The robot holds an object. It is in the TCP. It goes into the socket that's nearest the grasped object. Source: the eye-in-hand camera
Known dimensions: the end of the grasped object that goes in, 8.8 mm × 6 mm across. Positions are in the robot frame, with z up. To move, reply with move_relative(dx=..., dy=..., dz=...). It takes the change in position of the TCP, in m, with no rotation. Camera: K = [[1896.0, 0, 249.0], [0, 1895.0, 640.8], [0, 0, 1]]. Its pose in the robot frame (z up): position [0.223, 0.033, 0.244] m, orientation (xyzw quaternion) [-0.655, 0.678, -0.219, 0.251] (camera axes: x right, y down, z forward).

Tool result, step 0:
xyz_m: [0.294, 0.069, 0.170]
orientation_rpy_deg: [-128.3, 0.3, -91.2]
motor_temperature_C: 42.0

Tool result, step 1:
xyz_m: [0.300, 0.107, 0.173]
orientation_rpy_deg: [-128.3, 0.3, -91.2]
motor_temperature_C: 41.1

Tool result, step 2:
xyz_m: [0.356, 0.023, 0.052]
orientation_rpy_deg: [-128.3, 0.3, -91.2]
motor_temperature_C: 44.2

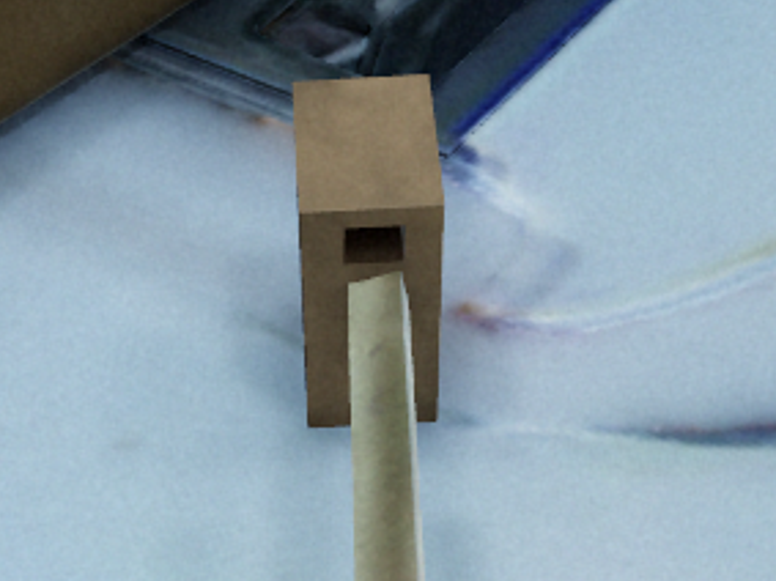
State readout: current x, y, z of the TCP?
[0.356, 0.023, 0.052]
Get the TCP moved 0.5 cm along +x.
move_relative(dx=0.005, dy=0.000, dz=0.000)
